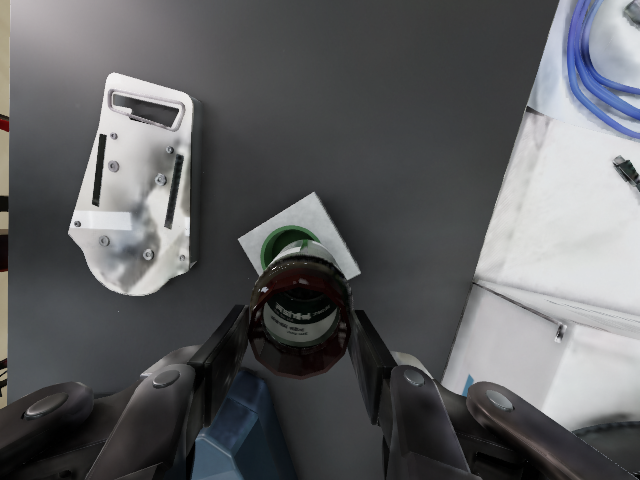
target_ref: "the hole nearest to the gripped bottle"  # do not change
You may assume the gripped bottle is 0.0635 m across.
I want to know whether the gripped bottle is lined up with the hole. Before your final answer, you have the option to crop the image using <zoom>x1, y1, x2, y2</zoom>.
<zoom>180, 190, 380, 390</zoom>
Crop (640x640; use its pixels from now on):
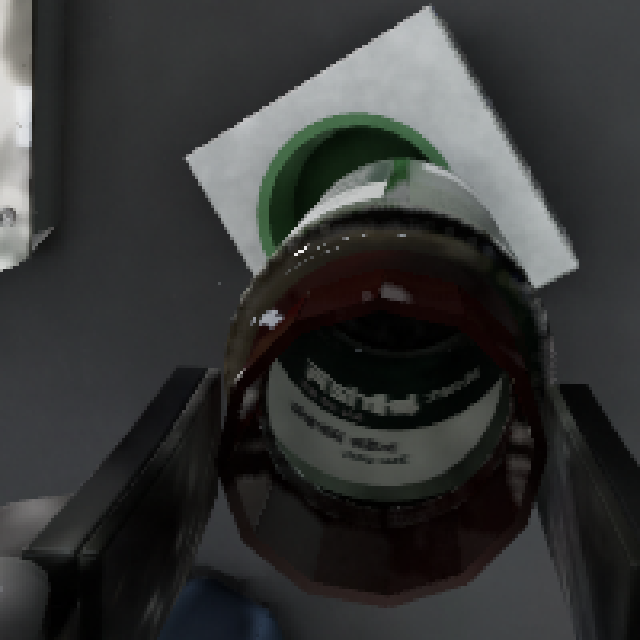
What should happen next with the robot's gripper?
Tilt the gripped bottle's rear end 10° left, pivoting on its leading end. Shift the gripped bottle 16.3 mm left and 9.3 mm up in the image. Then push it straight in.
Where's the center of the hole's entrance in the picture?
(358, 219)
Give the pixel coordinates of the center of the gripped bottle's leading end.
(402, 251)
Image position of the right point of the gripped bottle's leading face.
(491, 249)
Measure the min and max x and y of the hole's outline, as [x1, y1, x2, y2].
[268, 125, 452, 310]
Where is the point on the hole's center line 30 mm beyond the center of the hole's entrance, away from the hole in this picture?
(331, 239)
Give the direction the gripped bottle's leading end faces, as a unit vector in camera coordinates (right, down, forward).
[-0.05, -0.12, 0.99]
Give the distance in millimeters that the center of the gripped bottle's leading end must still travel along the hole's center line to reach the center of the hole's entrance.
Unclear from this far: probably 1 to 23 mm. A closer look would settle it.
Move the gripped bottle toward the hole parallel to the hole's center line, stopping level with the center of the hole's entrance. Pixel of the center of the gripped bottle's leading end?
(405, 247)
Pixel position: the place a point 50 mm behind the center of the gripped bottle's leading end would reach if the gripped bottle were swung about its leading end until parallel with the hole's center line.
(363, 299)
